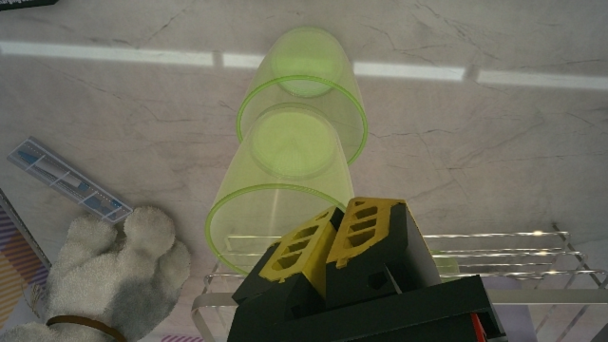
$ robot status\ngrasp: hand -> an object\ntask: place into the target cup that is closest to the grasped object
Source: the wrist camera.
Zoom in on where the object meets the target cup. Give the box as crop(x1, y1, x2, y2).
crop(110, 0, 380, 270)
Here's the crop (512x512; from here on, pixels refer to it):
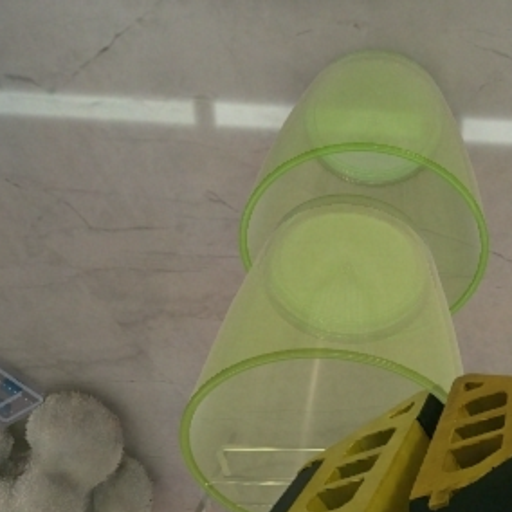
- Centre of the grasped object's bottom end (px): [348, 262]
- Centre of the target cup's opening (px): [363, 254]
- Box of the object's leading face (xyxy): [266, 191, 432, 323]
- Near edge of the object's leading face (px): [354, 191]
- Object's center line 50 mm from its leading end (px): [337, 374]
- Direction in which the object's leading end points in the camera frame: [0.05, -0.67, 0.74]
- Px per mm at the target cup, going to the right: 3.0
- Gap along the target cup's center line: 9 mm
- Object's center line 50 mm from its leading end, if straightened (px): [337, 377]
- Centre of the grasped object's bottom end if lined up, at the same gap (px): [361, 271]
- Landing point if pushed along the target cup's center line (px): [350, 245]

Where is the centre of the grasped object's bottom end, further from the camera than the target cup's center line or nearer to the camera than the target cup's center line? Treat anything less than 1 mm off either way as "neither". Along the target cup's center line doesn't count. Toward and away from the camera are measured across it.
Nearer

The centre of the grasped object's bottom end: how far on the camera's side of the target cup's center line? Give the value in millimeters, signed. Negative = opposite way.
3

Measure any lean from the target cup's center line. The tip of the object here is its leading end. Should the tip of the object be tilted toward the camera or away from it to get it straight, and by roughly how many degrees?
Toward the camera, 2°

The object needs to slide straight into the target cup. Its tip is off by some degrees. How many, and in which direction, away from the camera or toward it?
2 degrees, away from the camera.
